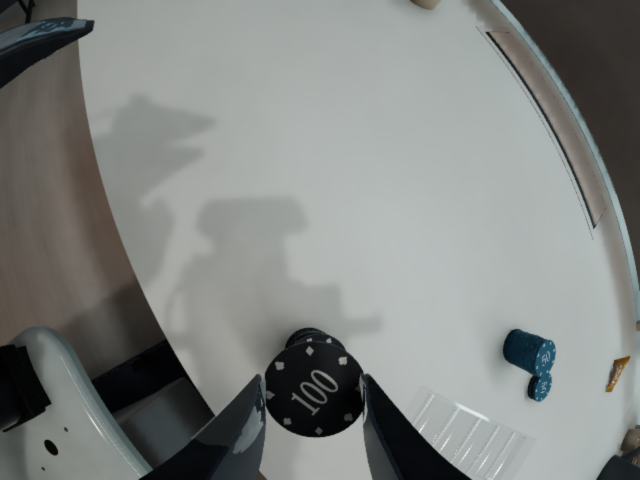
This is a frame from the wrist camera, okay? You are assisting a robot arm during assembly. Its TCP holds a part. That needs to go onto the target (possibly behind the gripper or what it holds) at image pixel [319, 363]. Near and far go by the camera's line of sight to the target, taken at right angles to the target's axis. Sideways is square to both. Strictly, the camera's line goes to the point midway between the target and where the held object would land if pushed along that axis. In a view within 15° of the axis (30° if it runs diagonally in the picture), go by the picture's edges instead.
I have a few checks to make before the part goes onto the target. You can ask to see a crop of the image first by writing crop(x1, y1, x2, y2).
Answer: crop(210, 240, 430, 460)
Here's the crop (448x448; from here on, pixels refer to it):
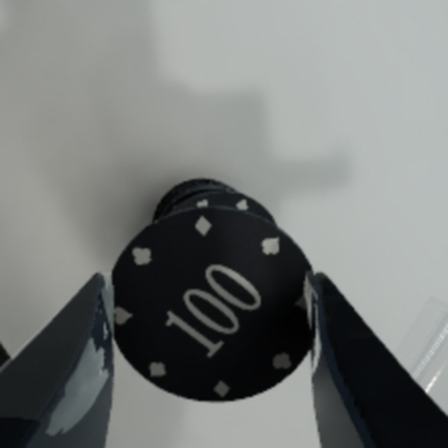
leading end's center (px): (213, 305)
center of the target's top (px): (222, 251)
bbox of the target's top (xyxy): [161, 192, 281, 307]
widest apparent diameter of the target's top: 122 px
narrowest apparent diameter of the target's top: 112 px
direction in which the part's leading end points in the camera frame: [0.04, 0.17, 0.98]
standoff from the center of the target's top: 76 mm
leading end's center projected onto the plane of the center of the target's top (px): (166, 218)

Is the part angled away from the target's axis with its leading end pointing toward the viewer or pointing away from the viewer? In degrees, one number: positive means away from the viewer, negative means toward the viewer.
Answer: 8

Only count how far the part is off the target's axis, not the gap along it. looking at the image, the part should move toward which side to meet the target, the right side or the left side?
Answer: the right side

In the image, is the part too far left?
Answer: Yes

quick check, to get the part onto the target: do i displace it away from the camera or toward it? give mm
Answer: away from the camera, 19 mm

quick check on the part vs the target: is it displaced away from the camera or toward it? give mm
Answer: toward the camera, 19 mm

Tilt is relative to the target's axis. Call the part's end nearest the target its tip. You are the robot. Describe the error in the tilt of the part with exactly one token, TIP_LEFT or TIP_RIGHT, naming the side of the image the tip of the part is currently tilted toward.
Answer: TIP_RIGHT
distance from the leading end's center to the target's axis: 21 mm
